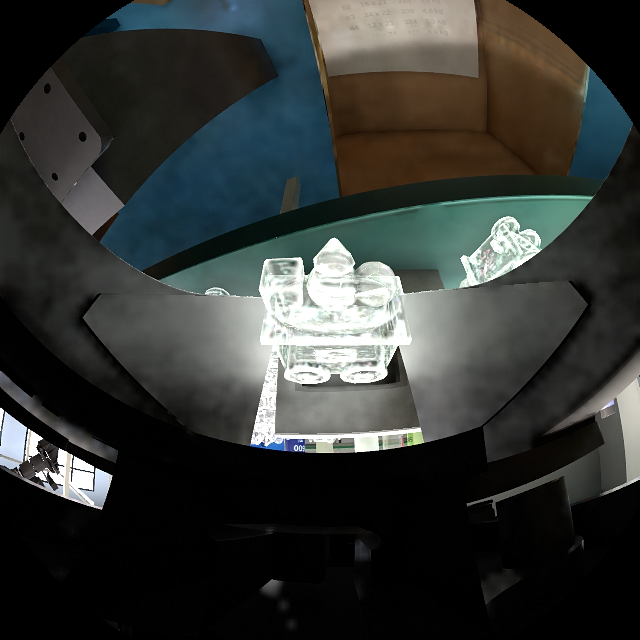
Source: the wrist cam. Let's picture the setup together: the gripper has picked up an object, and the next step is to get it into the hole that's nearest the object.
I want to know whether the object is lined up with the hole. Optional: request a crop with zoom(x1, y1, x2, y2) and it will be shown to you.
zoom(240, 180, 470, 410)
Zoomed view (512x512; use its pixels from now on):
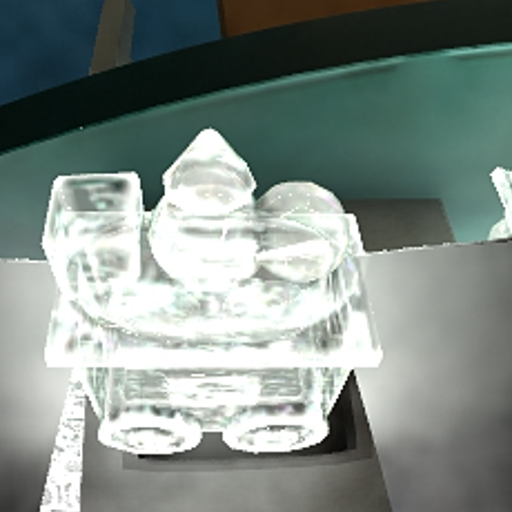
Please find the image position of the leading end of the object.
x=212, y=389
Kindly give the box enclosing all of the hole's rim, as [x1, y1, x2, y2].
[137, 317, 358, 462]
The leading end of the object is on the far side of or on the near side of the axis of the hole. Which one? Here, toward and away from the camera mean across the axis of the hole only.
Near side
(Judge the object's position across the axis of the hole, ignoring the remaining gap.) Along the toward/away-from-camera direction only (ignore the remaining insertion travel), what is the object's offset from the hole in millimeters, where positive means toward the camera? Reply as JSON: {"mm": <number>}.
{"mm": 2}
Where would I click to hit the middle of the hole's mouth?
x=244, y=387
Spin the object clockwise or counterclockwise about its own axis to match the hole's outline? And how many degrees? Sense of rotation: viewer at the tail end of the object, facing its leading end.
Counterclockwise, 1 degree
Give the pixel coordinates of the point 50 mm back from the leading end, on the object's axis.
x=204, y=263
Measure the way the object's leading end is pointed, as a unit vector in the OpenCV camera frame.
[0.08, 0.53, 0.85]
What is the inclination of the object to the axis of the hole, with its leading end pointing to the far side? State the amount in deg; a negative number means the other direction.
-1
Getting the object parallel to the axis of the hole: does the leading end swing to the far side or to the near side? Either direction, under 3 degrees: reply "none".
none
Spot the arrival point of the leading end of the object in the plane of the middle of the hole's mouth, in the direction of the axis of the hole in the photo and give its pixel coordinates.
x=212, y=395
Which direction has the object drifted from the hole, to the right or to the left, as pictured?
It has drifted to the left.
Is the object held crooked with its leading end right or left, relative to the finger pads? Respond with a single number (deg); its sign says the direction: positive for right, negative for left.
+1
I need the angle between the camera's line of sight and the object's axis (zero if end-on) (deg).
24 degrees
